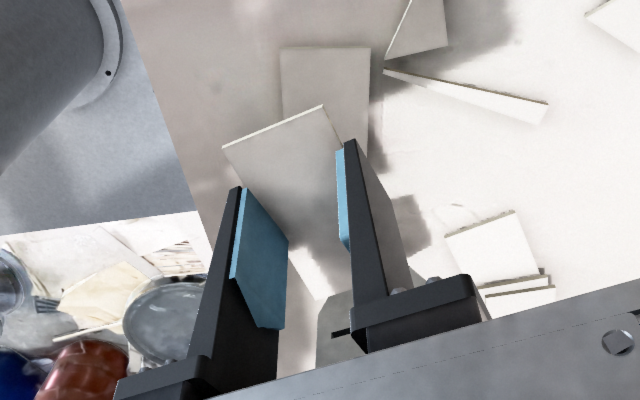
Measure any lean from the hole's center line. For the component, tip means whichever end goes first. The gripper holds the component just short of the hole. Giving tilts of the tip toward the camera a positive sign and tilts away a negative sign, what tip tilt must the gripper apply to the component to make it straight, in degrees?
-2°

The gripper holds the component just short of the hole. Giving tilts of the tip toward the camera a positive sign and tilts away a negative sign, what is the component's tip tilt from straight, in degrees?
+2°

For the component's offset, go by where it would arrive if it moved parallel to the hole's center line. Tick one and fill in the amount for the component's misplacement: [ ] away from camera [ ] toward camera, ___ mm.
Toward camera, 4 mm

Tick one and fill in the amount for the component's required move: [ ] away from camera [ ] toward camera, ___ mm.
Away from camera, 4 mm

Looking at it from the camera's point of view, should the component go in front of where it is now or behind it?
behind

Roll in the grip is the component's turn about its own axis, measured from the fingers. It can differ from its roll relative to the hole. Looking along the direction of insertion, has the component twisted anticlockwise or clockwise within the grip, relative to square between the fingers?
anticlockwise

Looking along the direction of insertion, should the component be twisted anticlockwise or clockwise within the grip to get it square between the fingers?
clockwise

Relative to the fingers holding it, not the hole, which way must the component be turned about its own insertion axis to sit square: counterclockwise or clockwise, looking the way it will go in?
Clockwise

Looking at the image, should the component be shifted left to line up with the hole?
Yes

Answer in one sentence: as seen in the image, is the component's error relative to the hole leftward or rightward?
Its error is rightward.

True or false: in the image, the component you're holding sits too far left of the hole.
False
